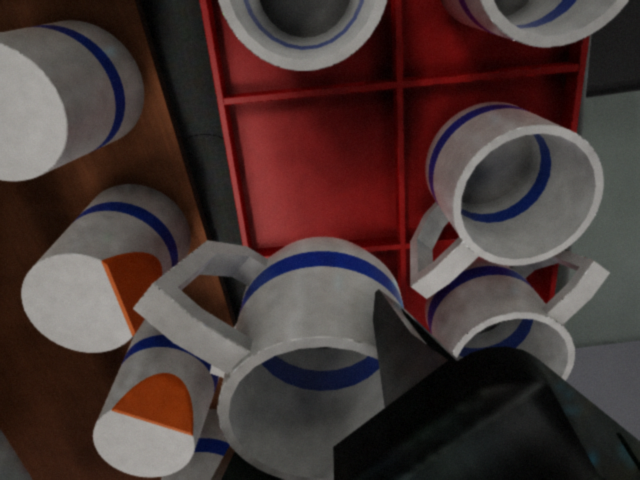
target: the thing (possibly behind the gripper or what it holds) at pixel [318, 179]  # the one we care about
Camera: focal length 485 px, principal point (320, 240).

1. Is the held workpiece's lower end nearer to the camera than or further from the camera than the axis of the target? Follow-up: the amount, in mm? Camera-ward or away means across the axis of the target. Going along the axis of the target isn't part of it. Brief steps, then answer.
Leading end at (322, 293), target at (318, 179)
Gap along the axis ≈ 62.5 mm
Pushed straight in, it lands at (319, 226)
Its miss has a component of 46.8 px further from the camera
Scale that way ≈ 1.96 px/mm
Offset = 46.8 / 1.96 = 23.9 mm
Answer: further, 23.9 mm
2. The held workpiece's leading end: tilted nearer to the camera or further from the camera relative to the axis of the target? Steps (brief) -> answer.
If it were straight, the held workpiece would be seen about 31° from end-on
It's seen about 35° from end-on
Its tail end leans 35 - 31 = 4° further from the camera, so its leading end points nearer to the camera
Answer: nearer
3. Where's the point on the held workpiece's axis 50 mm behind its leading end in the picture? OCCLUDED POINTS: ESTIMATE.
(322, 396)
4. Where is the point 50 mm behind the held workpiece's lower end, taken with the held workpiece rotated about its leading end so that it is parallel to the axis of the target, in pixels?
(326, 387)
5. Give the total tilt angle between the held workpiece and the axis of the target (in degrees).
4 degrees
